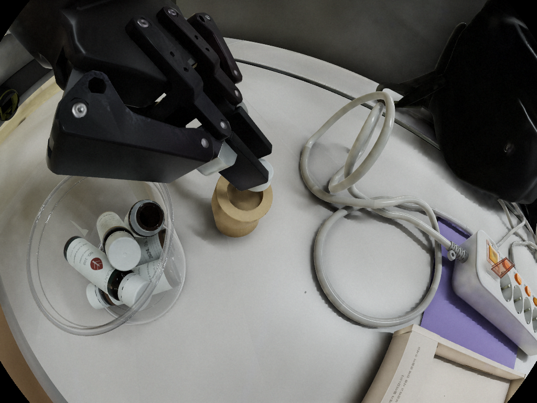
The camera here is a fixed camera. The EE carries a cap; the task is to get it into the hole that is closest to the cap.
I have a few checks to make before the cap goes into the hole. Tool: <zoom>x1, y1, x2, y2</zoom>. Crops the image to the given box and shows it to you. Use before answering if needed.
<zoom>190, 130, 290, 230</zoom>
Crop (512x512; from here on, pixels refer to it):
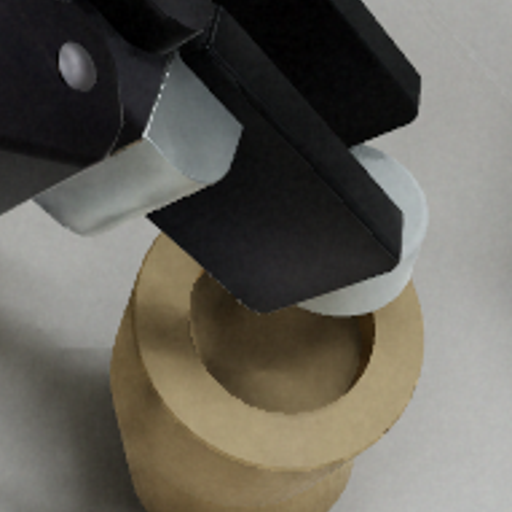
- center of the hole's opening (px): (283, 319)
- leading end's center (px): (332, 248)
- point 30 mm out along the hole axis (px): (352, 230)
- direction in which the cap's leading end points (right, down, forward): [-0.23, 0.53, 0.82]
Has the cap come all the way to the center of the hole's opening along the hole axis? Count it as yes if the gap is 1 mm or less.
no
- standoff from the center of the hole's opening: 0.8 cm
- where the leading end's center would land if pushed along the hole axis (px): (316, 269)
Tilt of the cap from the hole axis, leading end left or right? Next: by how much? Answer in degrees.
right, 7°
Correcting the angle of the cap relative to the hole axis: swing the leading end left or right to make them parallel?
left
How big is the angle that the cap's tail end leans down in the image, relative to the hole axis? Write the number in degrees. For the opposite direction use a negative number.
-14
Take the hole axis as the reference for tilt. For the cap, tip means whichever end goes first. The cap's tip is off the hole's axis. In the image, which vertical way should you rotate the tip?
Up
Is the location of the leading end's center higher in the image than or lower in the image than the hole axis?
higher
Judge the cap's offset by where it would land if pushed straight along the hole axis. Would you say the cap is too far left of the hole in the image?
No
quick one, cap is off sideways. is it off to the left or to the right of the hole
to the right
